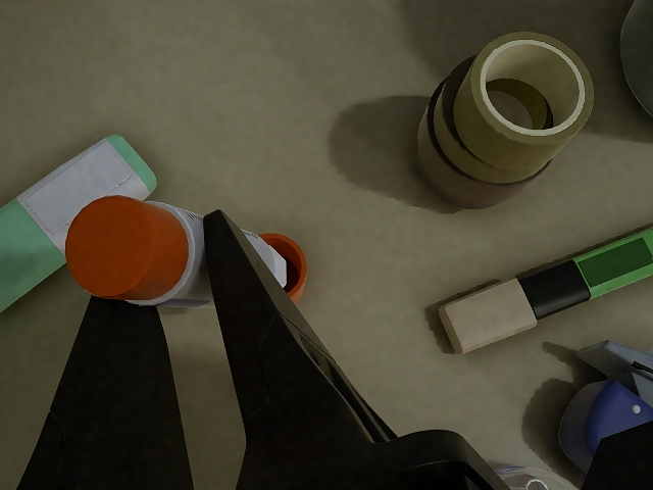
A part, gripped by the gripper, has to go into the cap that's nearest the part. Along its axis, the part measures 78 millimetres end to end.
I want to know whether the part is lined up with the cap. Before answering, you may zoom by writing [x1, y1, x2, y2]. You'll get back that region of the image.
[120, 150, 330, 360]
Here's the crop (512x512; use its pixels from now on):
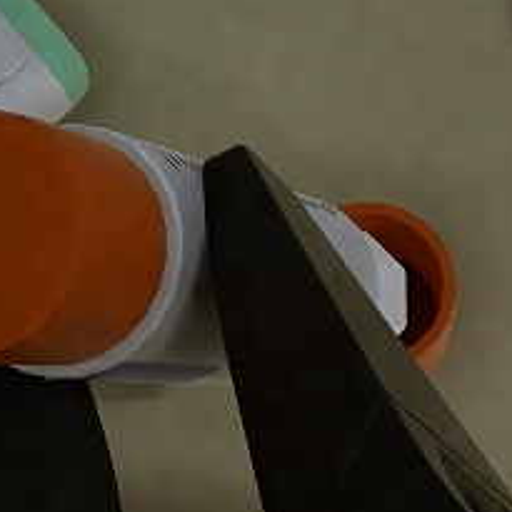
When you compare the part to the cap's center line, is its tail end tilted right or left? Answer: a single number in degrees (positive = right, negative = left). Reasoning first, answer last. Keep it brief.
Bottom at (341, 300)
50 mm back along its center line: (146, 265)
If it were straight, that would be at (328, 162)
The difference has a component of 180.7 px left
At about 11.52 px/mm, that's 180.7 / 11.52 = 15.7 mm
Its tail end leans asin(15.7 / 50) = 18° that way, so its bottom points right
So: -18
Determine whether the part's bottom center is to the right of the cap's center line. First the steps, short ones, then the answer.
Bottom at (341, 300), cap at (367, 286)
Gap along the axis ≈ 5.8 mm
Pushed straight in, it lands at (342, 312)
Its miss has a component of 24.4 px left
Scale that way ≈ 8.4 px/mm
Offset = 24.4 / 8.4 = 2.9 mm
So: no
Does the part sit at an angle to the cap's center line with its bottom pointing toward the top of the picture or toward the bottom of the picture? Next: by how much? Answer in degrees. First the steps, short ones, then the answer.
Bottom at (341, 300)
50 mm back along its center line: (146, 265)
If it were straight, that would be at (328, 162)
The difference has a component of 95.4 px toward the bottom of the picture
At about 10.88 px/mm, that's 95.4 / 10.88 = 8.8 mm
Its tail end leans asin(8.8 / 50) = 10° that way, so its bottom points toward the top of the picture
So: 10° up
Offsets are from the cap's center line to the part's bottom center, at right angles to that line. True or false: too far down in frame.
True
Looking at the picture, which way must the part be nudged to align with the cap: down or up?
Up
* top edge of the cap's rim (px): (369, 213)
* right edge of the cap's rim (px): (444, 287)
